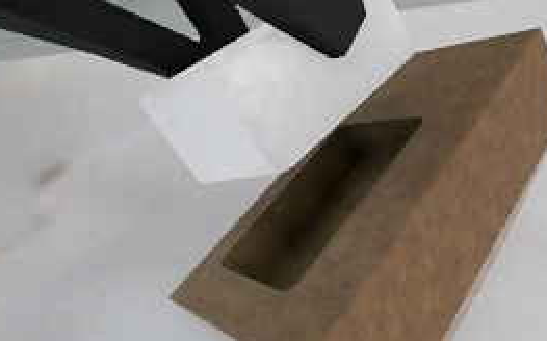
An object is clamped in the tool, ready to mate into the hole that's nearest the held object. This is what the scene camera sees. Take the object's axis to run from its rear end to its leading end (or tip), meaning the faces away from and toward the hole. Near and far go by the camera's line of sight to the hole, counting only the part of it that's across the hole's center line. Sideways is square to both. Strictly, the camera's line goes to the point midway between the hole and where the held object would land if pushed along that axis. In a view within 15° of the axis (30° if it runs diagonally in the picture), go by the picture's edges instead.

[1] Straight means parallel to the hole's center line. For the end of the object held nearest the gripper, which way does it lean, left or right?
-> right
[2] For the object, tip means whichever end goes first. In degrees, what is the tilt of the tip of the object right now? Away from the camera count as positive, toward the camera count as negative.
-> -5°
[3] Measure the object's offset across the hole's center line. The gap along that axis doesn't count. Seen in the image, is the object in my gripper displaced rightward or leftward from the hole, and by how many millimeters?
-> Rightward, 10.5 mm
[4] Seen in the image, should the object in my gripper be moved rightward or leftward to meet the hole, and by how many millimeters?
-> Leftward, 10.5 mm
